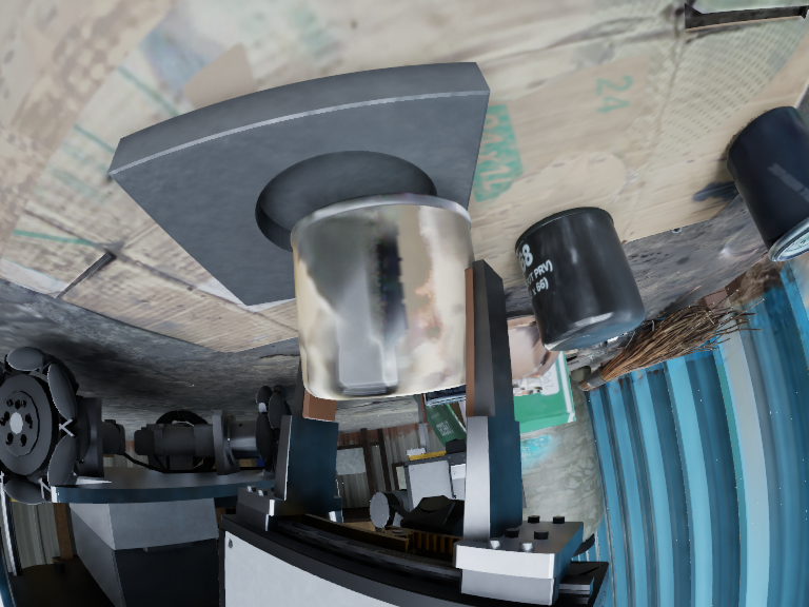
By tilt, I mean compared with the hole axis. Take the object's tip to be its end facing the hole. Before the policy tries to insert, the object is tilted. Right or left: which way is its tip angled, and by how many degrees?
Right, 2 degrees

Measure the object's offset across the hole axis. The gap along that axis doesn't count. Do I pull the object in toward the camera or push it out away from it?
Push it out away from the camera, 2.5 mm.

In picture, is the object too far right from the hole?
Yes

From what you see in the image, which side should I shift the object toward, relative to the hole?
The left

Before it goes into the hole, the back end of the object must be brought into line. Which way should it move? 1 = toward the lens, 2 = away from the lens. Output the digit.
1
